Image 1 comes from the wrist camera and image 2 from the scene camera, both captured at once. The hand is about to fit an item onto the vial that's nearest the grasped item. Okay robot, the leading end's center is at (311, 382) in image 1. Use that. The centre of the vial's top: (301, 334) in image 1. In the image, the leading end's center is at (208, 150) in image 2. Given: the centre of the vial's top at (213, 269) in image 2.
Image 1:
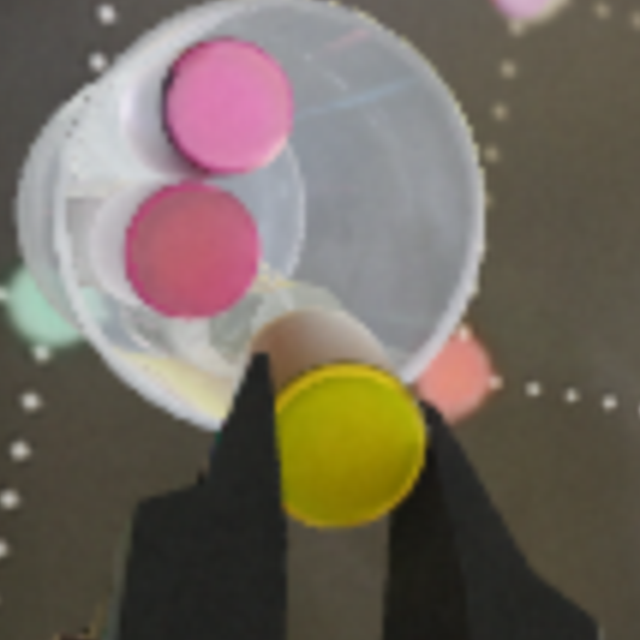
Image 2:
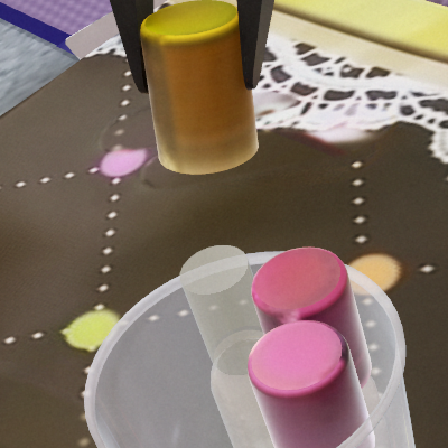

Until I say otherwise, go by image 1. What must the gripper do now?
Swing the item's back end 12° toward the top of the picture and 7° further from the camera, pivoting on its leading end. Shift the item 5.1 mm toward the top of the picture and 4.4 mm further from the camera. Then guide it straight on.
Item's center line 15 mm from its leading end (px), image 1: (330, 422)
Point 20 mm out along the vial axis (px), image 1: (354, 346)
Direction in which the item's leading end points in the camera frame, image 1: [-0.25, -0.14, 0.96]
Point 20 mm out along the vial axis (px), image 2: (182, 183)
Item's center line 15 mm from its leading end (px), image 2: (197, 67)
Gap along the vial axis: 22.1 mm
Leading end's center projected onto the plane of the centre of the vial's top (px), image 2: (240, 247)
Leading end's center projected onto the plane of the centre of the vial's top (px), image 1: (255, 364)
